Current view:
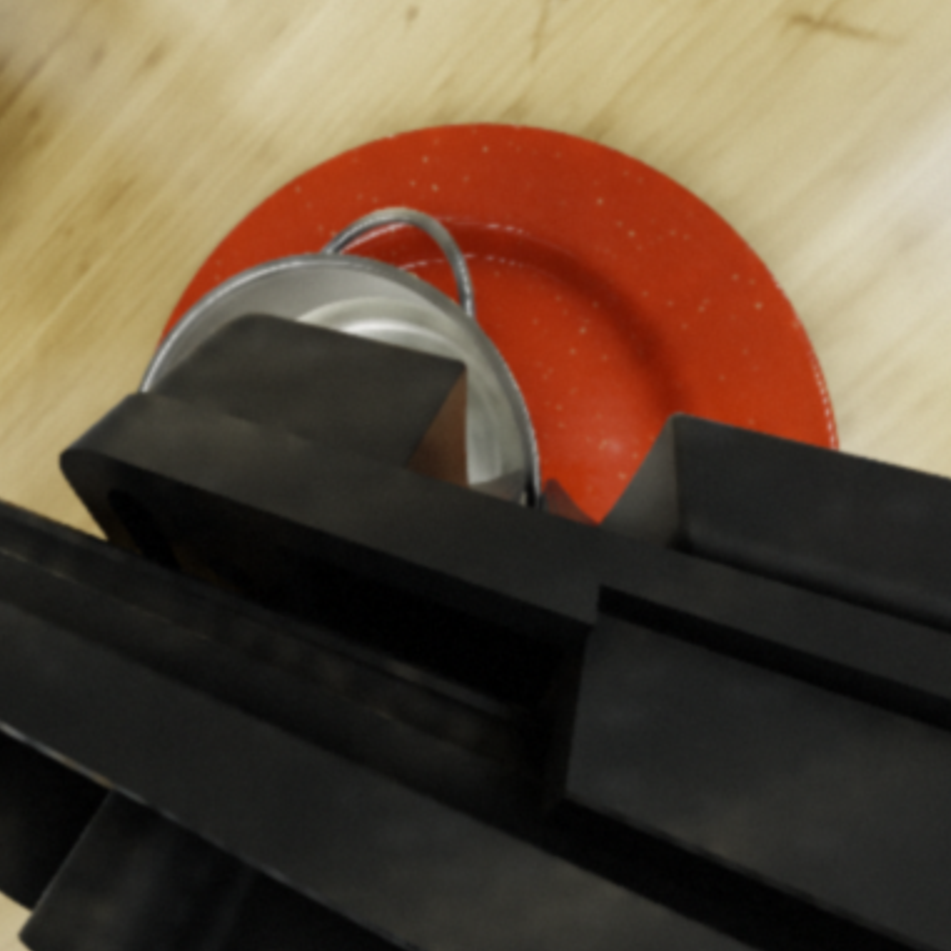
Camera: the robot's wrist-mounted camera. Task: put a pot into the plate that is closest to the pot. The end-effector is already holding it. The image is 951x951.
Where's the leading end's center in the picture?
(378, 461)
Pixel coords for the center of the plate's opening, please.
(428, 461)
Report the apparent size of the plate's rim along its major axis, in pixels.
698 px
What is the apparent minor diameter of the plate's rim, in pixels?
674 px
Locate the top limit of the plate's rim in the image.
(432, 141)
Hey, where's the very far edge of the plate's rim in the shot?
(143, 457)
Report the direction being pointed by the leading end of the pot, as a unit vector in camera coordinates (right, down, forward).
[0.29, 0.01, 0.96]
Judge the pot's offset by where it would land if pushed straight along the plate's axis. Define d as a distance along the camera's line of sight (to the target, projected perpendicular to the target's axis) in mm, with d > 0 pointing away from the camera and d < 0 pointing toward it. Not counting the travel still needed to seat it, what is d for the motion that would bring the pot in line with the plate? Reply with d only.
-17.2
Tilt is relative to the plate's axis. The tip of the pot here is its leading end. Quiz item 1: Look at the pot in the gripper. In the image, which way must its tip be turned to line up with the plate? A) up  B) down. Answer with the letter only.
B
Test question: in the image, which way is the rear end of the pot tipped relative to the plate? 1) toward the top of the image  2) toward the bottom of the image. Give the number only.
2
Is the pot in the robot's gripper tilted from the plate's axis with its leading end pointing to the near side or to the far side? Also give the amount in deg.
Near side, 2°
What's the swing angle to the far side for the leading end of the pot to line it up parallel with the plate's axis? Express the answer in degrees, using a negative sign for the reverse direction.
2
